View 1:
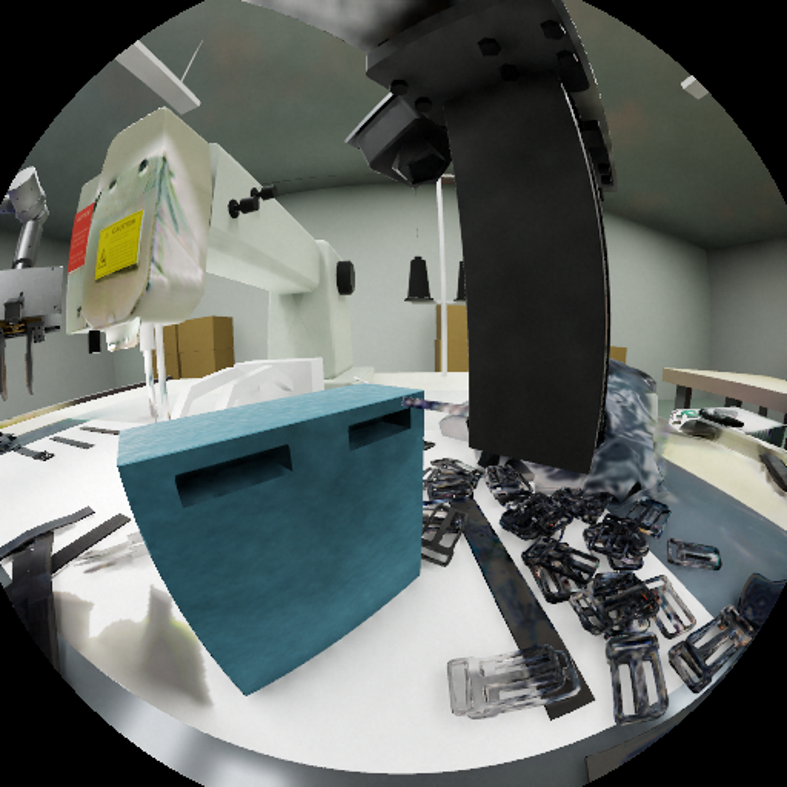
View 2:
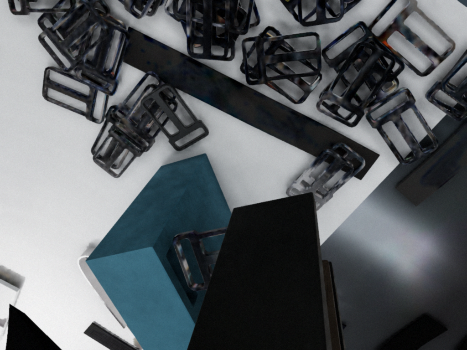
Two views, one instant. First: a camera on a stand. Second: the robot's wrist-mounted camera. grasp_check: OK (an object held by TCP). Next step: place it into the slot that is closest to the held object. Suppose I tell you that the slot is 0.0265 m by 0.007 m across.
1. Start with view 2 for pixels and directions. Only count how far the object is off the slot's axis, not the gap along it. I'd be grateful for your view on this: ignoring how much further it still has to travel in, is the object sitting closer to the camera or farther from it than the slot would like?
closer
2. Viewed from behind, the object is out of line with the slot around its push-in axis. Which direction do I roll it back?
Counterclockwise
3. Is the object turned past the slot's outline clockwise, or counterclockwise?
clockwise
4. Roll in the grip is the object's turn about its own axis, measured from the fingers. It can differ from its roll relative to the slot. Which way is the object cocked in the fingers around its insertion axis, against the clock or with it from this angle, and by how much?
With the clock, 15°
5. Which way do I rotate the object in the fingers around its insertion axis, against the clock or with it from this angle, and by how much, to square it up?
Against the clock, 15°
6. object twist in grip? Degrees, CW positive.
+15°
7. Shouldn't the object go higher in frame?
No
